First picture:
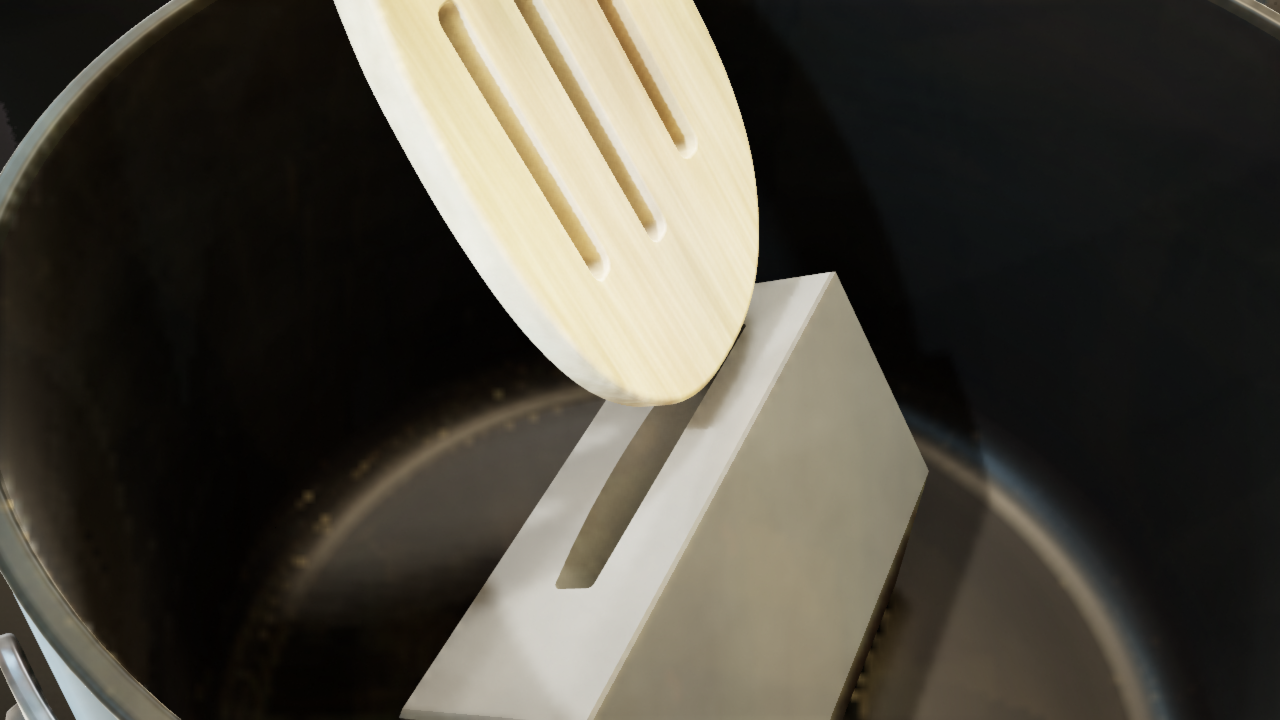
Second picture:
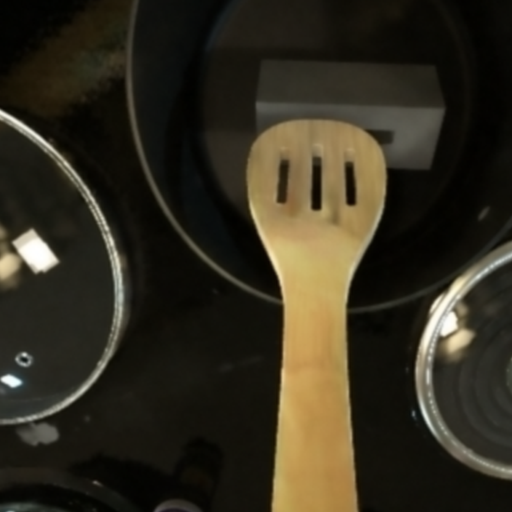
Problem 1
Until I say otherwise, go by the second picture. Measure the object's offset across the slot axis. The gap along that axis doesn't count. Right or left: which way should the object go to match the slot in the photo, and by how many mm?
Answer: Right, 9.3 mm
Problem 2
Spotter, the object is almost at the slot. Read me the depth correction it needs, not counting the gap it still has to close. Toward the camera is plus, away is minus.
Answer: -10.3 mm
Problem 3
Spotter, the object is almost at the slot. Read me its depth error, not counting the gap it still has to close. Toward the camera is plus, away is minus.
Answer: +10.3 mm
